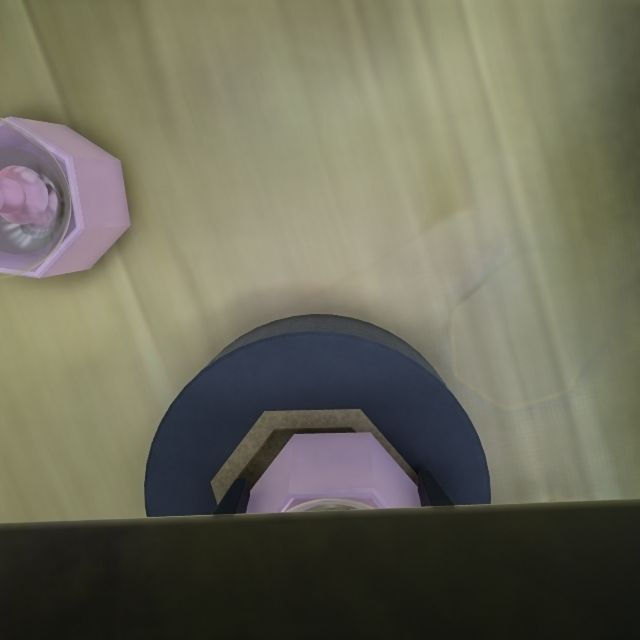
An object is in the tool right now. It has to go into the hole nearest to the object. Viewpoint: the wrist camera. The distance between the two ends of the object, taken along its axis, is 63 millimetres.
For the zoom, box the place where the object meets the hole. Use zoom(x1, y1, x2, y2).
zoom(190, 310, 520, 640)
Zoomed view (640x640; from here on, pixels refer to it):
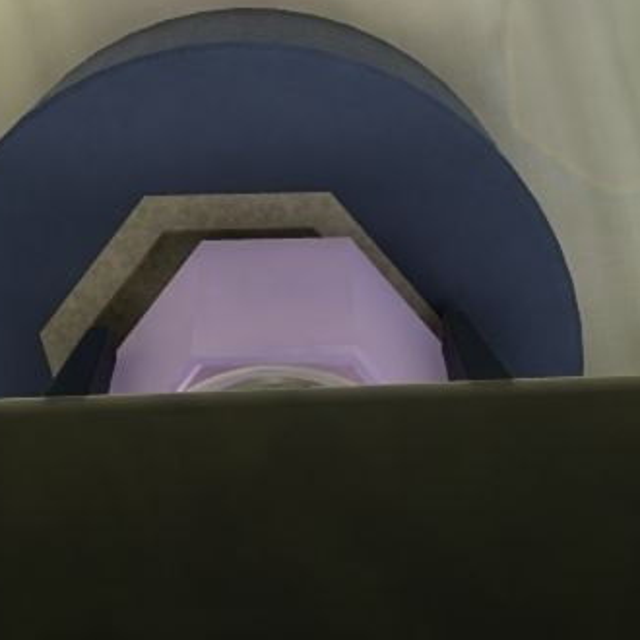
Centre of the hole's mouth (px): (243, 374)
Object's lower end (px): (279, 379)
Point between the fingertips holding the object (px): (278, 344)
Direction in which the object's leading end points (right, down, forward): [0.02, -0.14, 0.99]
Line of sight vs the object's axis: 28°
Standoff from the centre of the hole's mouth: 1 mm
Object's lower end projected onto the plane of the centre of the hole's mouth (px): (279, 376)
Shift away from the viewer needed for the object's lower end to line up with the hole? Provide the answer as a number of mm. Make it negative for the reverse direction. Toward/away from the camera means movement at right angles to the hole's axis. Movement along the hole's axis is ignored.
0
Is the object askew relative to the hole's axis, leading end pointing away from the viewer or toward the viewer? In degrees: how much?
1° away
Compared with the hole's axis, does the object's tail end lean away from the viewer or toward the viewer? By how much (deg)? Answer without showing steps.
1° toward
